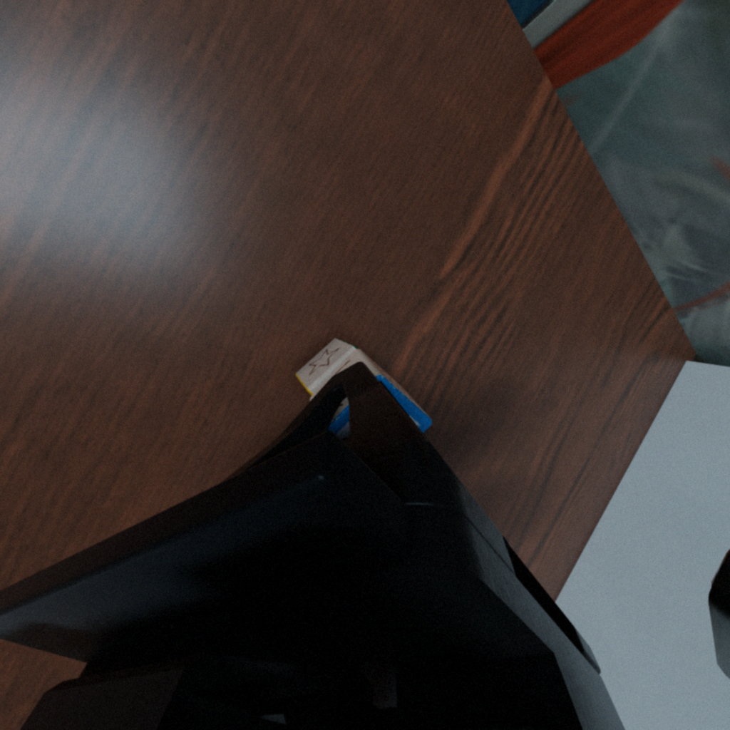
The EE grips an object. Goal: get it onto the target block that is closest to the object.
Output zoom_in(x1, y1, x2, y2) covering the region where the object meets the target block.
zoom_in(260, 300, 450, 490)
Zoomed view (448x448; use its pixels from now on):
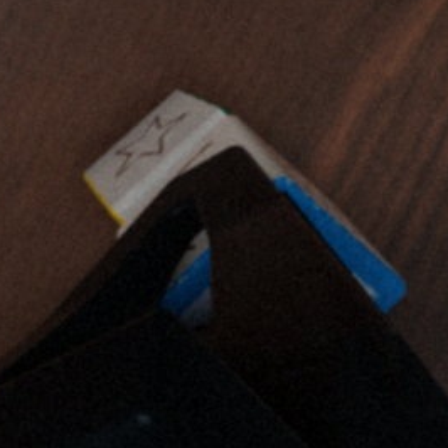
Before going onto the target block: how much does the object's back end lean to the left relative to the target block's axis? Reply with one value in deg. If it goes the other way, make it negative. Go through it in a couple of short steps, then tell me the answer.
Leading end at (229, 220)
10 mm back along its center line: (243, 244)
If it were straight, that would be at (251, 237)
The difference has a component of 8.1 px to the left
At about 5.38 px/mm, that's 8.1 / 5.38 = 1.5 mm
Its back end leans asin(1.5 / 10) = 9° that way, so its leading end points to the right
Answer: 9
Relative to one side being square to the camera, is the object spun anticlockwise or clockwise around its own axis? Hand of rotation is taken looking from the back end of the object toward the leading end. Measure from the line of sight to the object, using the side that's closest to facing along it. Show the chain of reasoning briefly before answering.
Across its leading end, its midline runs from (173, 278) to (286, 160)
Square to the camera, that would run from (156, 260) to (300, 180)
So it's rolled about 20° anticlockwise
Answer: Anticlockwise
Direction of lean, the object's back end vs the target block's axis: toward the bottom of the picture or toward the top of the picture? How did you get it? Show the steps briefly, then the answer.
Leading end at (229, 220)
10 mm back along its center line: (243, 244)
If it were straight, that would be at (251, 237)
The difference has a component of 6.3 px toward the bottom of the picture
At about 5.46 px/mm, that's 6.3 / 5.46 = 1.2 mm
Its back end leans asin(1.2 / 10) = 7° that way, so its leading end points toward the top of the picture
Answer: Down
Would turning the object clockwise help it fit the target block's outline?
Yes.
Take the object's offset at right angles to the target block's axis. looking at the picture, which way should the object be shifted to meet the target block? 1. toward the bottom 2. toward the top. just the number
1
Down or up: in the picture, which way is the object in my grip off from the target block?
up
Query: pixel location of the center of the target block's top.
(214, 211)
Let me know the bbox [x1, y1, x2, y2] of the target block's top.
[109, 106, 307, 310]
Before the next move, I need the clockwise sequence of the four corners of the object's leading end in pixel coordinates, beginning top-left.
(228, 108), (337, 207), (230, 318), (111, 233)
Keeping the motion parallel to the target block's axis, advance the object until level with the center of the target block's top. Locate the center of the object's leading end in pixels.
(207, 202)
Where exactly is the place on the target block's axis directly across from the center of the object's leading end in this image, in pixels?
(237, 229)
